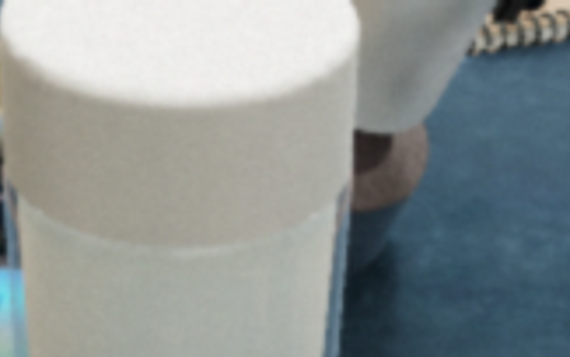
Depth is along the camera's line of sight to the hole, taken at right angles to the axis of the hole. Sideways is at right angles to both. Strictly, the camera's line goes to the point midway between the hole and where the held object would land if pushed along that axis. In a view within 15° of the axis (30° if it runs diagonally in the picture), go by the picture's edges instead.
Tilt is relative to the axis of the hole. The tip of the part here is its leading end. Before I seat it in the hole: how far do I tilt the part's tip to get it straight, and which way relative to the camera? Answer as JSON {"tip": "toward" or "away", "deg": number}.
{"tip": "toward", "deg": 7}
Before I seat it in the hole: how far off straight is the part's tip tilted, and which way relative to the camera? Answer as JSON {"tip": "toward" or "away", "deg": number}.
{"tip": "away", "deg": 7}
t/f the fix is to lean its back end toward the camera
false
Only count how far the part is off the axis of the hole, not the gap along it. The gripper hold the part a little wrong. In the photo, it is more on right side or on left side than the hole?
Right side
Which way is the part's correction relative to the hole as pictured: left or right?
Left
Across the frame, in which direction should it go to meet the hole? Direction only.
left
